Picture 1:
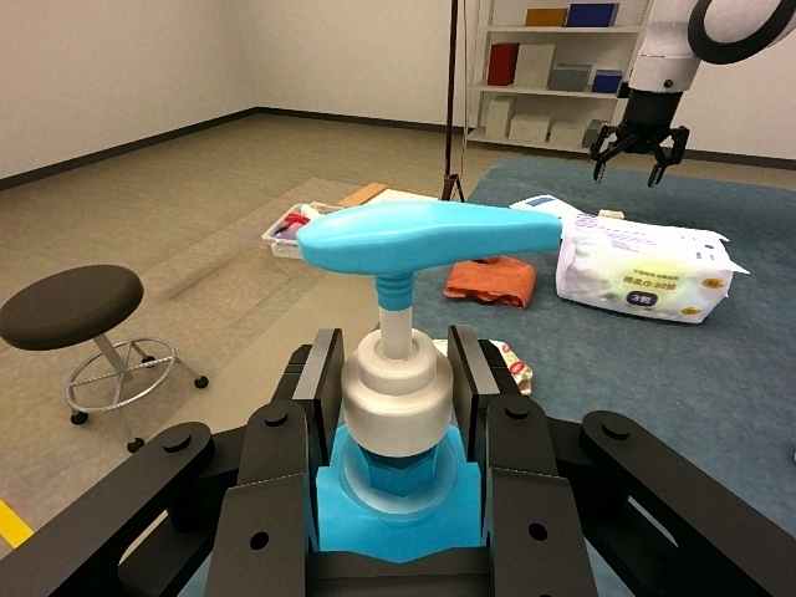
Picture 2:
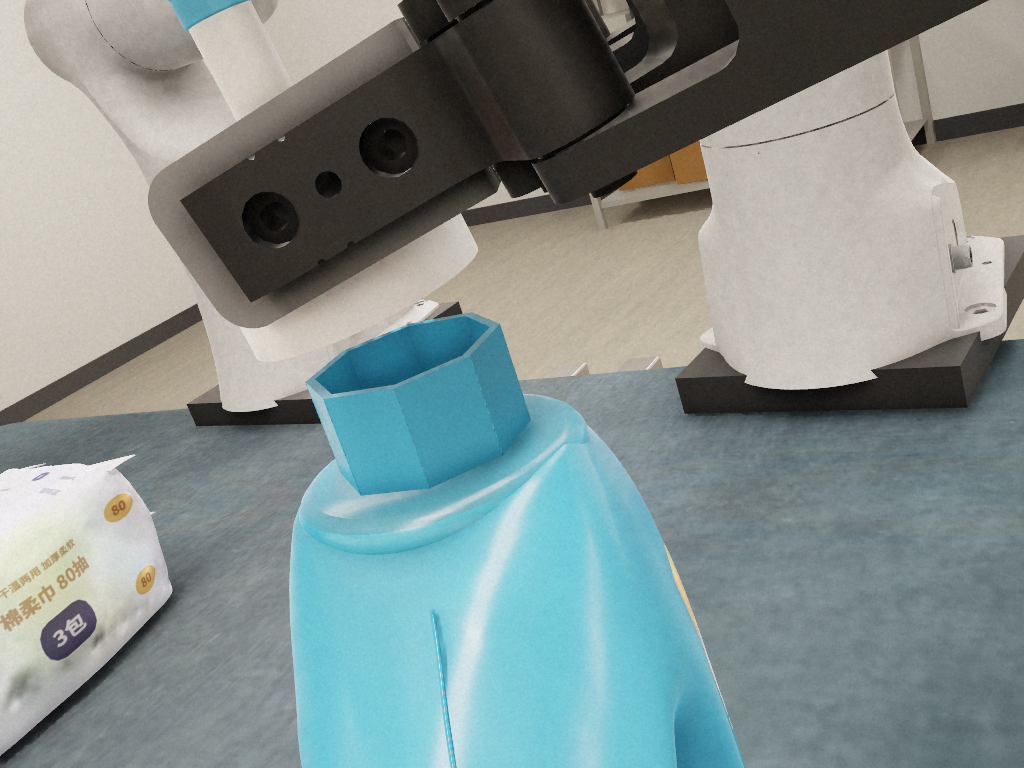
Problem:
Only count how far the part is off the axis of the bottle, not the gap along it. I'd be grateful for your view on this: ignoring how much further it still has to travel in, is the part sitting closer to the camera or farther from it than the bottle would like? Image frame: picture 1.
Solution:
farther

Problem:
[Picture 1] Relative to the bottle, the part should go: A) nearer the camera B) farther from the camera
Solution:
A

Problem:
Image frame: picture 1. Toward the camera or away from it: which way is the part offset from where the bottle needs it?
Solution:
Away

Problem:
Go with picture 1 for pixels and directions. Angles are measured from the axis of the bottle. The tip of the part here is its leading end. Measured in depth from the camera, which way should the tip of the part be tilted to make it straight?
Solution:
Away from the camera
